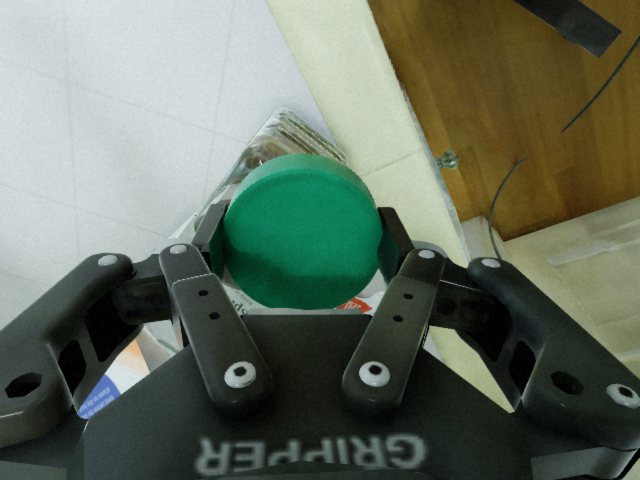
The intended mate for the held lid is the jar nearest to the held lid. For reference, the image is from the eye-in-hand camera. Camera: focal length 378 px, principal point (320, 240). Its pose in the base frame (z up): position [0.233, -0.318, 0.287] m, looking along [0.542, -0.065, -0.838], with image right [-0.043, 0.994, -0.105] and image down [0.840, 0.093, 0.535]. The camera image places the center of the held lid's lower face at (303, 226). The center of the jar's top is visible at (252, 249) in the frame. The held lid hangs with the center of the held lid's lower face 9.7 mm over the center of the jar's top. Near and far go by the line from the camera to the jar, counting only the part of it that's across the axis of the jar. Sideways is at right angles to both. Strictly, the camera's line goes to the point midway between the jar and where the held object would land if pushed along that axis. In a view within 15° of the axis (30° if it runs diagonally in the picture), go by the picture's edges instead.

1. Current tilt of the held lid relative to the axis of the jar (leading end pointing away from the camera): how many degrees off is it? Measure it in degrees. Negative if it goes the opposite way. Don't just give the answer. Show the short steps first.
If it were straight, the held lid would be seen about 32° from end-on
It's seen about 25° from end-on
Its tail end leans 32 - 25 = 7° towards the camera, so its leading end points away from the camera
Answer: 7
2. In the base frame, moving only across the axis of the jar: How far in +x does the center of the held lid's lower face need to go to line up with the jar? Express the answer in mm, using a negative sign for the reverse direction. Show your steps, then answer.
Move right ≈ -18.7 mm, along [0.31, 0.95, 0.00]
Move away from the camera ≈ 29.5 mm, along [0.95, -0.31, 0.00]
x: -18.7 × 0.31 + 29.5 × 0.95 = 22.2 mm
Answer: 22.2
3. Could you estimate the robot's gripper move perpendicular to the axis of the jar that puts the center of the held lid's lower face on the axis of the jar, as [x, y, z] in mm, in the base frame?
[22.1, -27.0, 0.0]
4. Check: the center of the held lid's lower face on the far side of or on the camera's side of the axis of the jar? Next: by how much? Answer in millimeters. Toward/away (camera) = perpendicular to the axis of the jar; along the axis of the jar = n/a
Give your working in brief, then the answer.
Leading end at (303, 226), jar at (252, 249)
Gap along the axis ≈ 9.7 mm
Pushed straight on, it lands at (306, 216)
Its miss has a component of 50.2 px towards the camera
Scale that way ≈ 1.7 px/mm
Offset = 50.2 / 1.7 = 29.5 mm
Answer: Camera's side, 29.5 mm
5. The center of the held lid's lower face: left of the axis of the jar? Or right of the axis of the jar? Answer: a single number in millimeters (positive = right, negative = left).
18.7
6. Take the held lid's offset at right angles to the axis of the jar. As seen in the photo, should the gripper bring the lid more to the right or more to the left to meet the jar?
It should bring it more to the left.
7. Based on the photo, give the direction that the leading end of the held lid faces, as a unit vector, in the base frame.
[0.10, -0.14, -0.99]
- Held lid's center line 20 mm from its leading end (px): (303, 248)
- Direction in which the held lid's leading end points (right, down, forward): [-0.04, -0.46, 0.89]
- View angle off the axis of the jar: 38°
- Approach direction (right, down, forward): [0.11, -0.54, 0.84]
